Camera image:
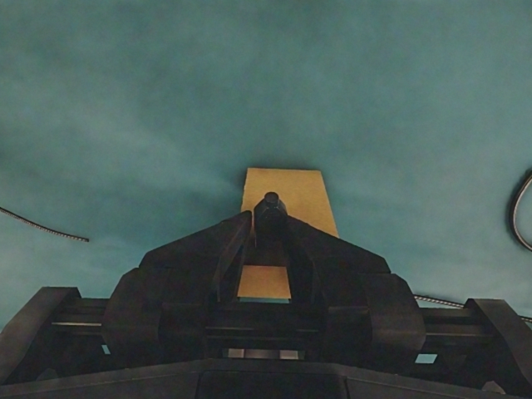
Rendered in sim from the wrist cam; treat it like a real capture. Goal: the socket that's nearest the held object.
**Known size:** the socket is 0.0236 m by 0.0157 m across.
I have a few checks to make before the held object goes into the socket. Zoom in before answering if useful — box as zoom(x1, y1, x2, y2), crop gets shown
zoom(230, 160, 350, 280)
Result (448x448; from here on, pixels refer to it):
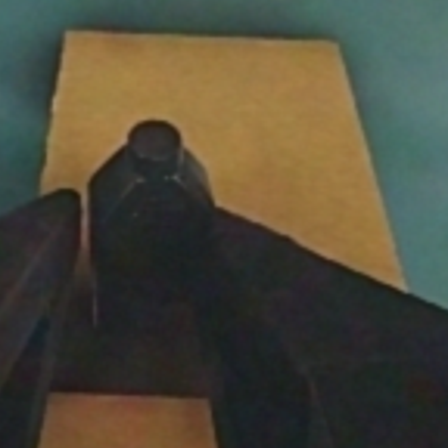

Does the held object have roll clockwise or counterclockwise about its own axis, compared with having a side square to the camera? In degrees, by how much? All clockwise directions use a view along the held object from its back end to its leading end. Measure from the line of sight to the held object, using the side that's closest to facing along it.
Counterclockwise, 12°
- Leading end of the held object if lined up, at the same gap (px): (166, 285)
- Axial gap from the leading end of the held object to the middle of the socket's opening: 4 mm

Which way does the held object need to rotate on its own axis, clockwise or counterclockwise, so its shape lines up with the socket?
Clockwise
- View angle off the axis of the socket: 47°
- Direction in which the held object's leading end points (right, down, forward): [-0.02, 0.66, 0.75]
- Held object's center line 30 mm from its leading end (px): (153, 163)

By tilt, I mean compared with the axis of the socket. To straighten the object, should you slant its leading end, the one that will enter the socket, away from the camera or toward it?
toward

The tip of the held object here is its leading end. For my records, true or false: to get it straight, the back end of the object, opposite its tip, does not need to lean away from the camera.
False
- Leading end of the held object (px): (146, 283)

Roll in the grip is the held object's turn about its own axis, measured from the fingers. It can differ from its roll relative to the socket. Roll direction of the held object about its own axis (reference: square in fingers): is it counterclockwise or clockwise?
Counterclockwise
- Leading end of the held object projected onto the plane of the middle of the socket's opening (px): (145, 299)
